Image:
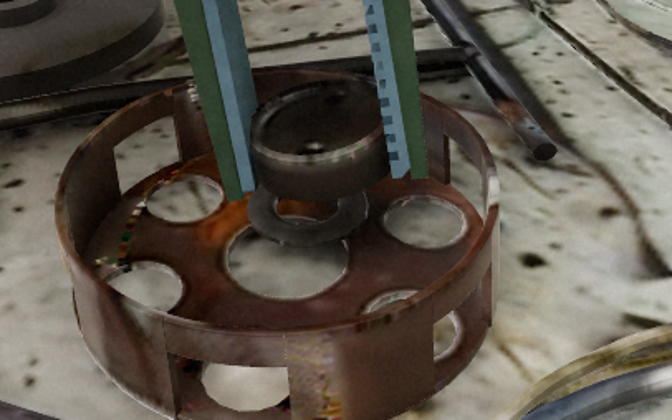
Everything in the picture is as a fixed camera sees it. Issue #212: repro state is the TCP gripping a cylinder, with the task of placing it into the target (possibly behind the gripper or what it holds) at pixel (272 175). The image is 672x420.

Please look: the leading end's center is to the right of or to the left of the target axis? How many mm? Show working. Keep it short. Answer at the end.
Leading end at (327, 158), target at (272, 175)
Gap along the axis ≈ 2.5 mm
Pushed straight in, it lands at (328, 167)
Its miss has a component of 55.4 px to the right
Scale that way ≈ 4.45 px/mm
Offset = 55.4 / 4.45 = 12.4 mm
Final answer: right, 12.4 mm
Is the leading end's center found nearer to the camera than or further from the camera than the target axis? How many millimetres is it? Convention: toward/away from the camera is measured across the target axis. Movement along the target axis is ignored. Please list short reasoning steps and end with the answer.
Leading end at (327, 158), target at (272, 175)
Gap along the axis ≈ 2.5 mm
Pushed straight in, it lands at (328, 167)
Its miss has a component of 4.9 px further from the camera
Scale that way ≈ 2.59 px/mm
Offset = 4.9 / 2.59 = 1.9 mm
Final answer: further, 1.9 mm
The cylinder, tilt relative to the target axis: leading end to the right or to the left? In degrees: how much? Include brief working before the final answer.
Leading end at (327, 158)
10 mm back along its center line: (319, 120)
If it were straight, that would be at (325, 120)
The difference has a component of 6.0 px to the left
At about 4.55 px/mm, that's 6.0 / 4.55 = 1.3 mm
Its top leans asin(1.3 / 10) = 7° that way, so its leading end points to the right
Final answer: right, 7°
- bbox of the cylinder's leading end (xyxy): [256, 120, 399, 201]
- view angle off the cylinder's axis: 58°
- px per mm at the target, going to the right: 4.5
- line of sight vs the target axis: 55°
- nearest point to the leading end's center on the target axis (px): (272, 165)
